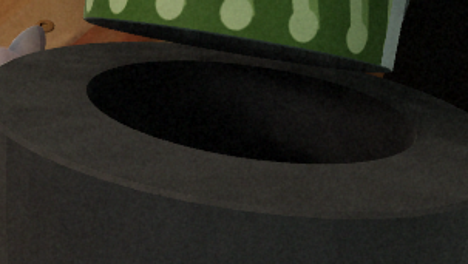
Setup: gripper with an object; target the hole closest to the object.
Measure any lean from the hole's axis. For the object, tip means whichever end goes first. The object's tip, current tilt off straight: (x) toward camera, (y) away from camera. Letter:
x
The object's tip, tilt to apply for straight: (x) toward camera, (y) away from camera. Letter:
y
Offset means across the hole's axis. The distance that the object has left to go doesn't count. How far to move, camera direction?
5.1 mm toward the camera.
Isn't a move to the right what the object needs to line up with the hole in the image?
Yes
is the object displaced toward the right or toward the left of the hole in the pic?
toward the left
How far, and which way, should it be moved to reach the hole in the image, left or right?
4.7 mm right
